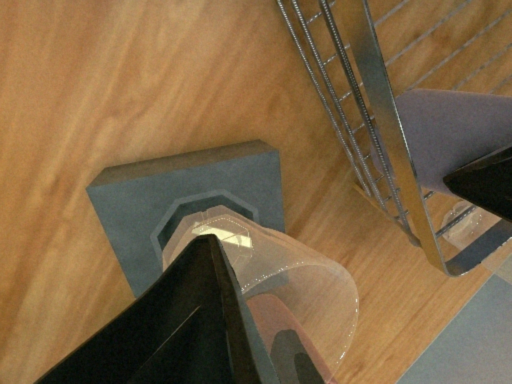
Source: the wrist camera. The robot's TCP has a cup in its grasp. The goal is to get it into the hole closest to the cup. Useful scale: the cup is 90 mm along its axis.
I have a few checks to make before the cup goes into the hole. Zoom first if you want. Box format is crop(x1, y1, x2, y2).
crop(30, 84, 330, 384)
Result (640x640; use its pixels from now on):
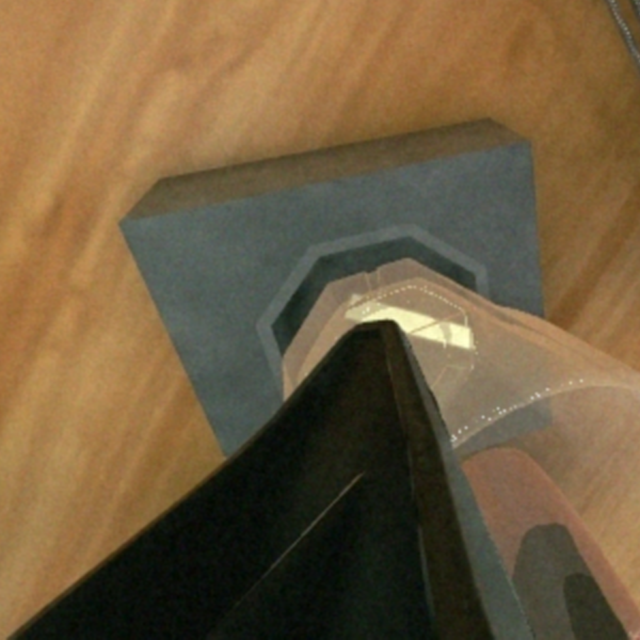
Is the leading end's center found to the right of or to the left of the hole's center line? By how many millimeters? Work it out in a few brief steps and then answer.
Leading end at (389, 353), hole at (385, 333)
Gap along the axis ≈ 10.8 mm
Pushed straight in, it lands at (385, 335)
Its miss has a component of 1.1 px to the left
Scale that way ≈ 2.92 px/mm
Offset = 1.1 / 2.92 = 0.4 mm
Answer: Left, 0.4 mm
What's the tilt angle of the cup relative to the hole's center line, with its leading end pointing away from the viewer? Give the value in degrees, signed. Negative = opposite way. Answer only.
+4
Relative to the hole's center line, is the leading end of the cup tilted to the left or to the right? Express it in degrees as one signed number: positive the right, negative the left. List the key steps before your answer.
Leading end at (389, 353)
50 mm back along its center line: (450, 446)
If it were straight, that would be at (417, 472)
The difference has a component of 38.7 px to the right
At about 4.13 px/mm, that's 38.7 / 4.13 = 9.4 mm
Its rear end leans asin(9.4 / 50) = 11° that way, so its leading end points to the left
Answer: -11
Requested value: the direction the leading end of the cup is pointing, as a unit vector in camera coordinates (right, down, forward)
[-0.46, -0.26, 0.85]
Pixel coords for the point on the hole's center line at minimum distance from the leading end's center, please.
(390, 351)
